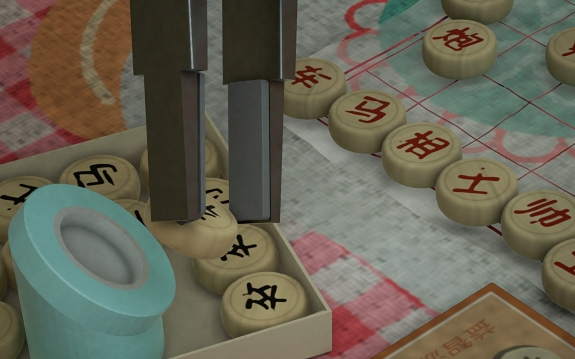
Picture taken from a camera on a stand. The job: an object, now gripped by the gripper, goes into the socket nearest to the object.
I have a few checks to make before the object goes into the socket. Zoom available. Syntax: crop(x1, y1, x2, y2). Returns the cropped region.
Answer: crop(10, 109, 260, 359)
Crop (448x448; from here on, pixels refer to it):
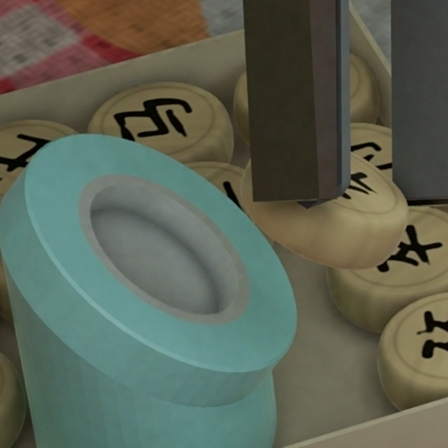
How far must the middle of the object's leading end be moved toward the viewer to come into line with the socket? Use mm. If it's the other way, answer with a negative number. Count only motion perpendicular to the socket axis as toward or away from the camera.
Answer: -10.8
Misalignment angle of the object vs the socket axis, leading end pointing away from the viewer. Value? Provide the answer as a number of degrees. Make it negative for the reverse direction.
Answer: -6
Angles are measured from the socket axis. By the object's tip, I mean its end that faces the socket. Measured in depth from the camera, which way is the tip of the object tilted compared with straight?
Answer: Toward the camera
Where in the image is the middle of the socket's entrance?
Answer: [164, 248]
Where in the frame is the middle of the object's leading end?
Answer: [310, 229]
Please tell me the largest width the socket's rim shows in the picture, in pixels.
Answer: 174 px
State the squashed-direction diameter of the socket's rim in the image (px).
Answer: 92 px
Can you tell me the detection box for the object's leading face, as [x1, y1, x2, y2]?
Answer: [237, 183, 383, 276]
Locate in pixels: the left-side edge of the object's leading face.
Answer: [240, 191]
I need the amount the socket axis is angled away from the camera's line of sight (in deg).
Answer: 58°
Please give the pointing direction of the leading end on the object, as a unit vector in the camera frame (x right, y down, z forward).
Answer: [-0.43, 0.83, 0.35]
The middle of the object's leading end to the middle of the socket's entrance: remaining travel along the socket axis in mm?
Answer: 27.7 mm
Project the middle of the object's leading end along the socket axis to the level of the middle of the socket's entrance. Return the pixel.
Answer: [222, 336]
